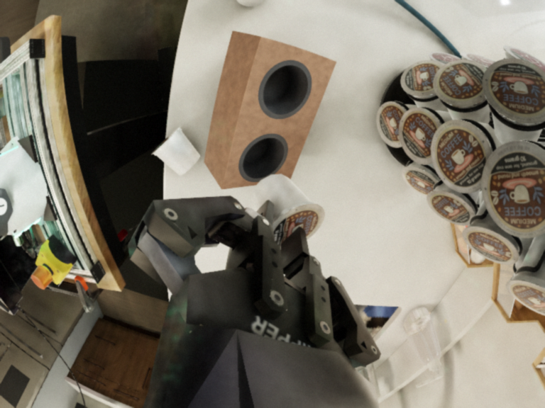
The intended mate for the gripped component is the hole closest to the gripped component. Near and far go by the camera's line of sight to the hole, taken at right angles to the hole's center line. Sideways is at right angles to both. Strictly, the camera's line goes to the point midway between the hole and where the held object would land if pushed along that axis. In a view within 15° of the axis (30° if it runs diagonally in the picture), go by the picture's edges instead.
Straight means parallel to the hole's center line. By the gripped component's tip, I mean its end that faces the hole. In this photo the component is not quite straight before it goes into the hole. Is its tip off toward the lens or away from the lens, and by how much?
Away from the lens, 4°
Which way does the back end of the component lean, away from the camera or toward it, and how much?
Toward the camera, 4 degrees.
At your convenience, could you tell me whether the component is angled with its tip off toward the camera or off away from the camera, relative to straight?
Away
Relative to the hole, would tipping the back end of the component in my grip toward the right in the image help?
Yes
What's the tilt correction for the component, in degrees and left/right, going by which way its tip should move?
5° left
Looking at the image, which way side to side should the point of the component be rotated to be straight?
Left
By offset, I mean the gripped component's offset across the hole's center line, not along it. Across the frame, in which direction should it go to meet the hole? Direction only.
right
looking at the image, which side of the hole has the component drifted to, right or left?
left
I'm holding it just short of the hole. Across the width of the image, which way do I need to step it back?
To the right.
